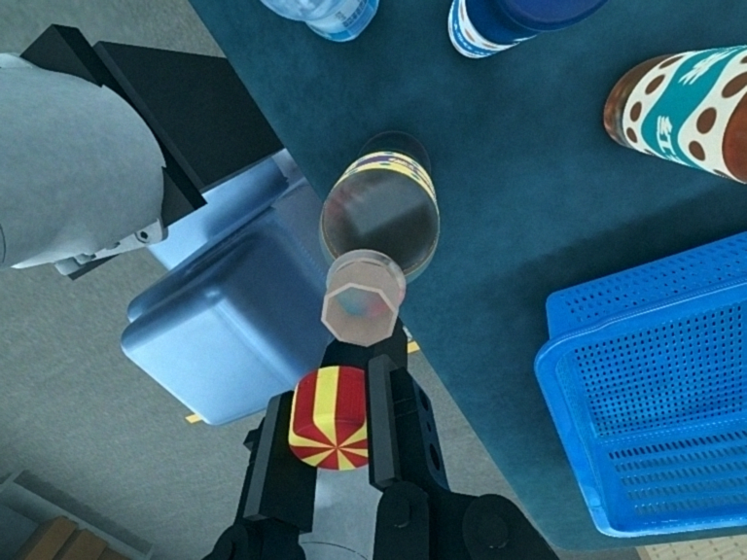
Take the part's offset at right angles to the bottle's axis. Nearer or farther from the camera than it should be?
farther

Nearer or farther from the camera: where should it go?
nearer

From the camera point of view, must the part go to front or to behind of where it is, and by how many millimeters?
To front, 27.0 mm

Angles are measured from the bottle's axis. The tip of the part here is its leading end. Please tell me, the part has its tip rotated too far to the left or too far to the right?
Too far to the left.

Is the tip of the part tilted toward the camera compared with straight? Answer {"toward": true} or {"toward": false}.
{"toward": true}
